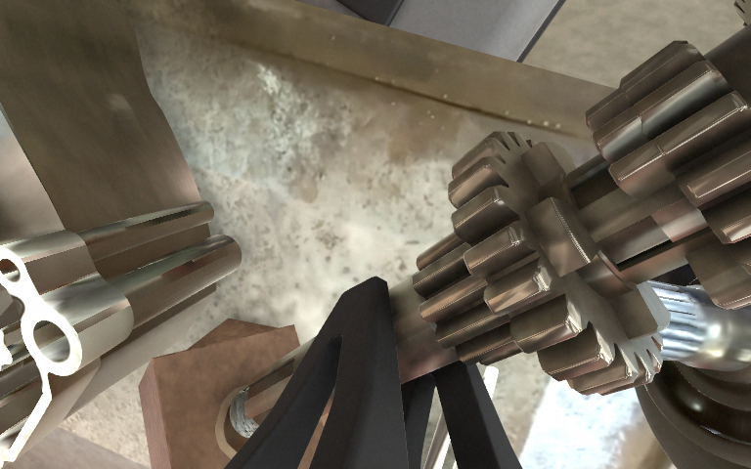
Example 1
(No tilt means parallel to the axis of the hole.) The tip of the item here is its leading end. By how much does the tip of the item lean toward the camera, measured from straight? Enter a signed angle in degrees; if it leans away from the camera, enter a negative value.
11°
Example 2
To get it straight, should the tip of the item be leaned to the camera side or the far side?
Lean it 11° to the far side.
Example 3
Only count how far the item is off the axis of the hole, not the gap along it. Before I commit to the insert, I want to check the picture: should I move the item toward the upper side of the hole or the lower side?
Move it toward the lower side in the picture.
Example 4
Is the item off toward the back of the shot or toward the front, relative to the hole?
Toward the front
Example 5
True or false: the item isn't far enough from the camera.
True
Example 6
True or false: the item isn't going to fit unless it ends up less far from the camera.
False
